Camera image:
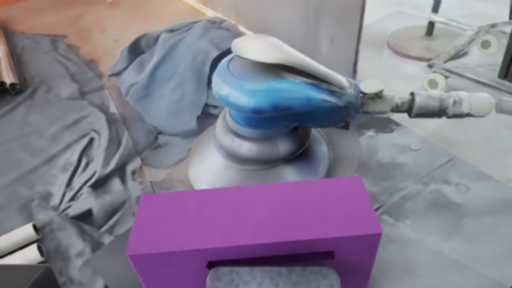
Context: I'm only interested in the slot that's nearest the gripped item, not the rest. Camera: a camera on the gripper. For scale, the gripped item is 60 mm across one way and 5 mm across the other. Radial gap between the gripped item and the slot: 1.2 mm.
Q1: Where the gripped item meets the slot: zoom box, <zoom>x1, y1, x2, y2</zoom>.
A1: <zoom>180, 48, 420, 288</zoom>
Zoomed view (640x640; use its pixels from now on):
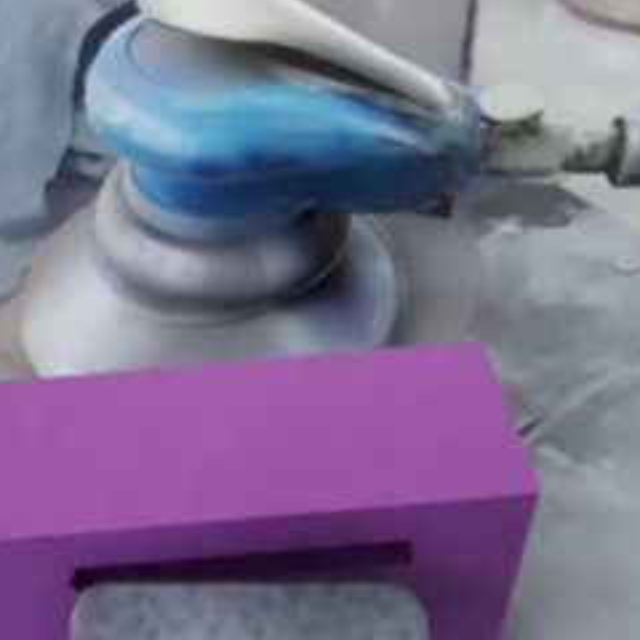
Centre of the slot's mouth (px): [244, 565]
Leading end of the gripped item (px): [246, 578]
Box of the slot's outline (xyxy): [64, 538, 421, 592]
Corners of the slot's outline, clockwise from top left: [64, 569], [421, 538], [418, 562], [71, 592]
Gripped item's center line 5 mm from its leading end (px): [246, 607]
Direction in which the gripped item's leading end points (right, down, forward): [0.01, -0.77, 0.63]
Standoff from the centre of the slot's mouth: 2.5 mm
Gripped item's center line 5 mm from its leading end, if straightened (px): [249, 605]
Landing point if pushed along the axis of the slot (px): [245, 565]
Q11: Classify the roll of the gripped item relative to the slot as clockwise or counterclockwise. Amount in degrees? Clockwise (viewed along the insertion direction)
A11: 1° clockwise
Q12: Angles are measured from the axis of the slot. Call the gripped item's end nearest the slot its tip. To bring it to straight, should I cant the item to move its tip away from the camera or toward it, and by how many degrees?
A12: Tip away from the camera, 10°
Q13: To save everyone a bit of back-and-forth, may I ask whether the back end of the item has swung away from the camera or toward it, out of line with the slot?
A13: Away
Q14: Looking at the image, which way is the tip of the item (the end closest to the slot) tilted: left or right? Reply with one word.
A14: right
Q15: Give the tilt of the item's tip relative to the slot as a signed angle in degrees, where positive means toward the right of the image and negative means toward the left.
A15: +5°
